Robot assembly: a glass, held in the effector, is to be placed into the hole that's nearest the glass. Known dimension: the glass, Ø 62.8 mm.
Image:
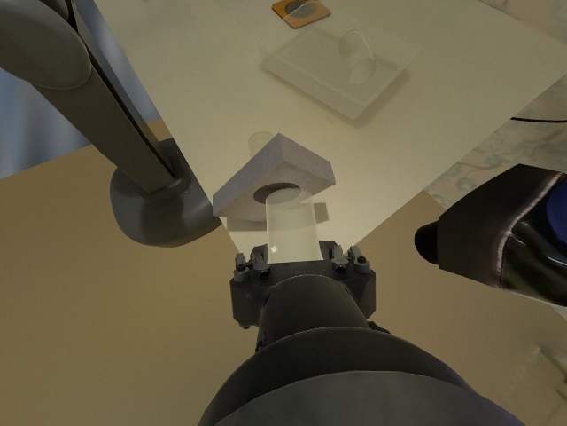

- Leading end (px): [289, 200]
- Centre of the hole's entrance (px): [277, 194]
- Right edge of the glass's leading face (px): [312, 197]
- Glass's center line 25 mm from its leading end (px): [290, 217]
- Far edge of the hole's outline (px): [279, 203]
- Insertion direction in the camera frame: [-0.15, -0.93, 0.33]
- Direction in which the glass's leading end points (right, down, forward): [-0.07, -0.92, 0.39]
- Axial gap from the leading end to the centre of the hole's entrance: 12.2 mm
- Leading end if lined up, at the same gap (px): [278, 202]
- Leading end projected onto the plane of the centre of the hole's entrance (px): [287, 192]
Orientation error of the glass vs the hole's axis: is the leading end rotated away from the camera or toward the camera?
Away
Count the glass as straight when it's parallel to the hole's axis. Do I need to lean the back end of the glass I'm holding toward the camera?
No.
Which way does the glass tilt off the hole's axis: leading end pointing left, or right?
Right
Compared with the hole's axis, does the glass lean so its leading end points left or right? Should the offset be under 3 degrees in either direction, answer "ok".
Right
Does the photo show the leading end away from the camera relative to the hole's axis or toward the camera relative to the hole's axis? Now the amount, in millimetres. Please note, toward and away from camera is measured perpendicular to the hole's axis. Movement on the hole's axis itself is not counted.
Can't tell exactly from this view: somewhere between 14.0 mm toward and 1.0 mm toward. A closer look or another angle would help.
